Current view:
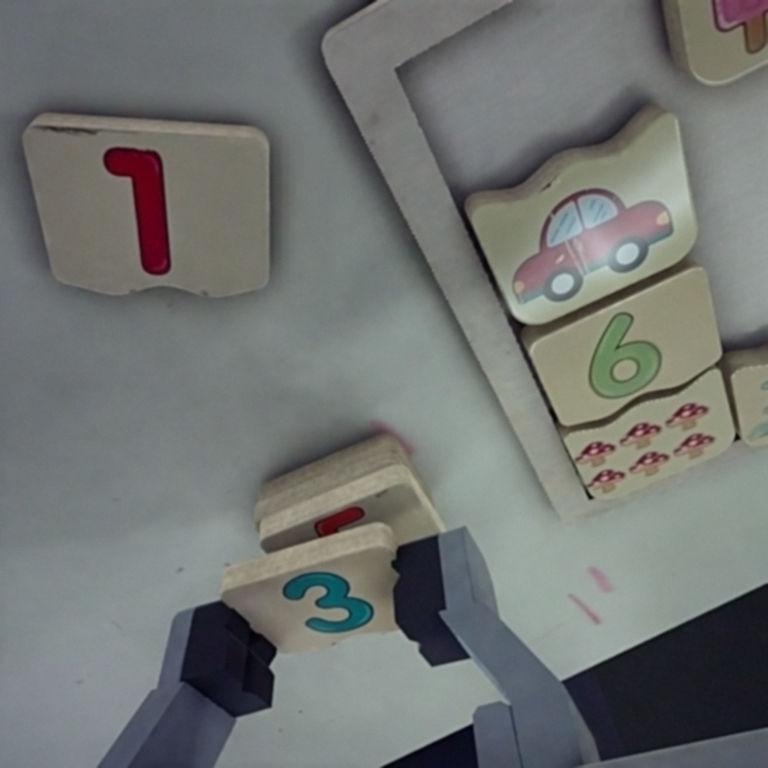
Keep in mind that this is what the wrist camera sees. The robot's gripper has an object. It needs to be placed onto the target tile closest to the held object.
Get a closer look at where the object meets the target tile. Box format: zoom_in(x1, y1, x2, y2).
zoom_in(110, 320, 550, 760)
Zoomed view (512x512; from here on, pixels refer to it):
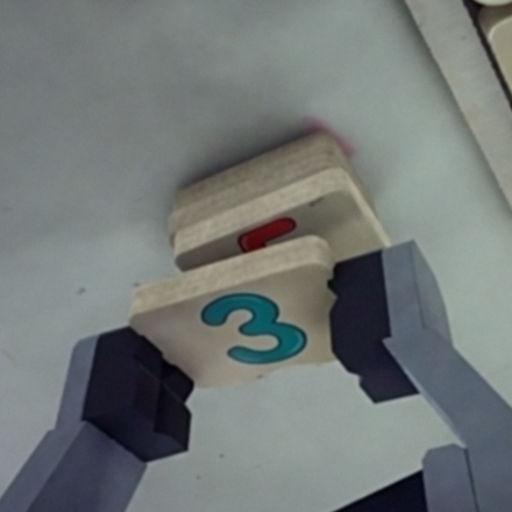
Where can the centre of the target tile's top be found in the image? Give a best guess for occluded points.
(289, 265)
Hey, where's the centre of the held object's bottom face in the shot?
(257, 304)
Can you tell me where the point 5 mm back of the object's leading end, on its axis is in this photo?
(256, 330)
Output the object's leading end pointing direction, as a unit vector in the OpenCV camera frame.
[-0.04, -0.64, 0.77]
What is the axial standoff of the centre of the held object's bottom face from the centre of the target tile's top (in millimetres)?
10 mm
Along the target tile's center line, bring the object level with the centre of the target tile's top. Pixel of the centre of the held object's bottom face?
(254, 260)
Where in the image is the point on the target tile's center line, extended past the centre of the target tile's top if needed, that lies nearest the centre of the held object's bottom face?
(294, 309)
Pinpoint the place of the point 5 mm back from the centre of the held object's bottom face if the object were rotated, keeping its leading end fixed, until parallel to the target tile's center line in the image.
(259, 329)
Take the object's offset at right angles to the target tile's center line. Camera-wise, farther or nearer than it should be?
Nearer
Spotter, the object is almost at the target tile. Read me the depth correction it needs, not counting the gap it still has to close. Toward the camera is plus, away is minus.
-3 mm
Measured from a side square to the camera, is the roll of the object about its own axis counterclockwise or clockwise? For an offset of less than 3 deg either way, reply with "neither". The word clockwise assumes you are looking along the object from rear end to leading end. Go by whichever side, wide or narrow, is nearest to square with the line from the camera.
Counterclockwise
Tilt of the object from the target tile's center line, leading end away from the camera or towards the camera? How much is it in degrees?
Towards, 1 deg
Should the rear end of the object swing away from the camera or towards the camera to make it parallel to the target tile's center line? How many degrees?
Towards, 1 deg
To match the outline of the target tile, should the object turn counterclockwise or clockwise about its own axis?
Counterclockwise
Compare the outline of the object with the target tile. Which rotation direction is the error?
Clockwise
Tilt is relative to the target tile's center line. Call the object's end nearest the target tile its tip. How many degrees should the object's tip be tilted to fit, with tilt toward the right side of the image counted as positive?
-5°
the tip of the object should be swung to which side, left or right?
left
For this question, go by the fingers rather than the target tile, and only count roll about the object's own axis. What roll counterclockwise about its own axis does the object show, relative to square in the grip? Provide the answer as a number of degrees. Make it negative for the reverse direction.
-1
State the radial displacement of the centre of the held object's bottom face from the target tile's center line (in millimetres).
7 mm
